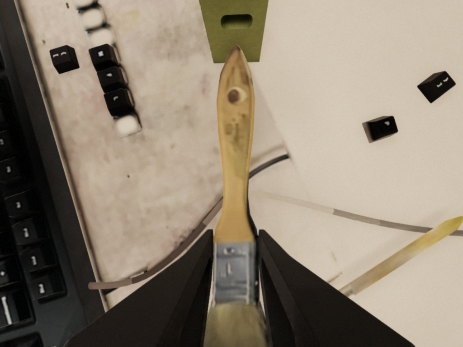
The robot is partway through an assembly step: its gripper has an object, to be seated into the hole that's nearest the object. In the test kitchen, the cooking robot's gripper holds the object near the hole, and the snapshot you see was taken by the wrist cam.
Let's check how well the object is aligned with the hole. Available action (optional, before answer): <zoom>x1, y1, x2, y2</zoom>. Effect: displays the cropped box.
<zoom>160, 0, 290, 130</zoom>
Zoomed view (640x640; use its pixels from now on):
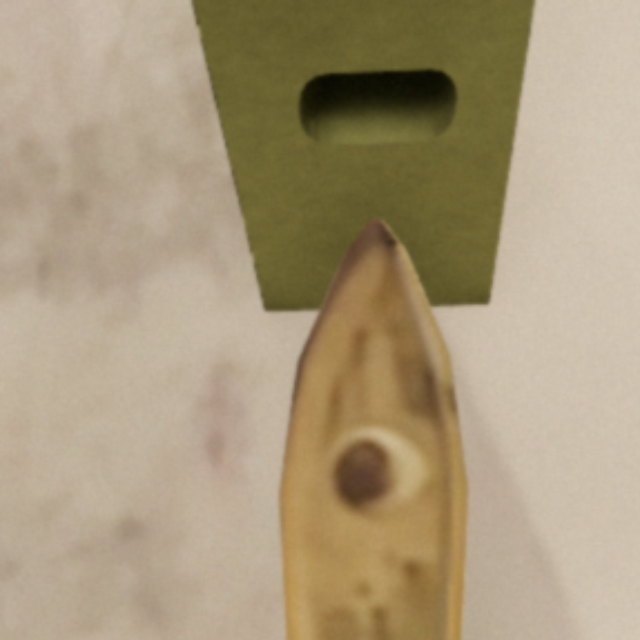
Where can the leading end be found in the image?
[375, 230]
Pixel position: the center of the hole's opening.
[377, 109]
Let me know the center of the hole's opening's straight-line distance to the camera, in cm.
14.8 cm
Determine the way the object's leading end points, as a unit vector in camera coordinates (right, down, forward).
[0.00, -1.00, 0.09]
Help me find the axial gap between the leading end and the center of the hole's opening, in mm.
11.0 mm
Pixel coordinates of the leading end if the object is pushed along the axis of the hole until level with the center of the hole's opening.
[374, 144]
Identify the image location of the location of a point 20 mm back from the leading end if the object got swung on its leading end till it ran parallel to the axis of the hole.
[376, 388]
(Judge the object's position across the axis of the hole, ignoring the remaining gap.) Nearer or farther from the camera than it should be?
farther
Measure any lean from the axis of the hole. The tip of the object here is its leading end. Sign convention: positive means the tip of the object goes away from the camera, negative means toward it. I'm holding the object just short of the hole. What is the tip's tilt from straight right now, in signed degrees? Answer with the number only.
3
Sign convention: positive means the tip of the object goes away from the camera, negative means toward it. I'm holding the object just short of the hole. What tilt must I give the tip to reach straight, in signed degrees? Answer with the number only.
-3
